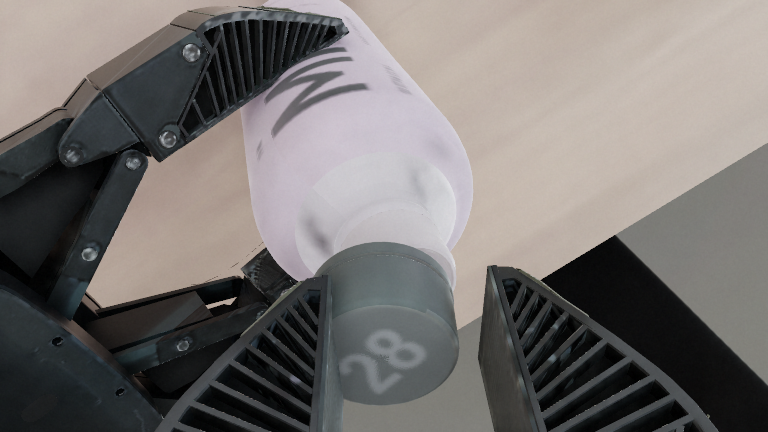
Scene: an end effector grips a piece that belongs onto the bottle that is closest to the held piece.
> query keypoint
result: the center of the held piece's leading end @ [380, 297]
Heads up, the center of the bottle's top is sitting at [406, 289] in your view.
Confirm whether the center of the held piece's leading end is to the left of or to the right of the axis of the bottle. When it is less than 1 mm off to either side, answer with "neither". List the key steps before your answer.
Leading end at [380, 297], bottle at [406, 289]
Gap along the axis ≈ 3.9 mm
Pushed straight on, it lands at [375, 285]
Its miss has a component of 26.4 px to the left
Scale that way ≈ 4.51 px/mm
Offset = 26.4 / 4.51 = 5.9 mm
So: left
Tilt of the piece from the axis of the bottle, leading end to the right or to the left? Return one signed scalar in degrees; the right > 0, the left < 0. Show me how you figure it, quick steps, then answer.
Leading end at [380, 297]
10 mm back along its center line: [381, 331]
If it were straight, that would be at [392, 330]
The difference has a component of 10.8 px to the left
At about 5.03 px/mm, that's 10.8 / 5.03 = 2.1 mm
Its rear end leans asin(2.1 / 10) = 12° that way, so its leading end points to the right
So: 12
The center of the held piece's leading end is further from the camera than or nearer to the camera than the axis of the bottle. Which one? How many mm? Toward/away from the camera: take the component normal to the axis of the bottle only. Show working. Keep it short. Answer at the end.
Leading end at [380, 297], bottle at [406, 289]
Gap along the axis ≈ 3.9 mm
Pushed straight on, it lands at [375, 285]
Its miss has a component of 14.9 px nearer to the camera
Scale that way ≈ 3.3 px/mm
Offset = 14.9 / 3.3 = 4.5 mm
So: nearer, 4.5 mm
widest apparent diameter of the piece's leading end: 144 px
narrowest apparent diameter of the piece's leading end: 107 px
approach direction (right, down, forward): [-0.25, -0.54, 0.80]
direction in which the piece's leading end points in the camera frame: [-0.03, -0.57, 0.82]
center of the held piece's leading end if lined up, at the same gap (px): [411, 300]
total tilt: 13 deg
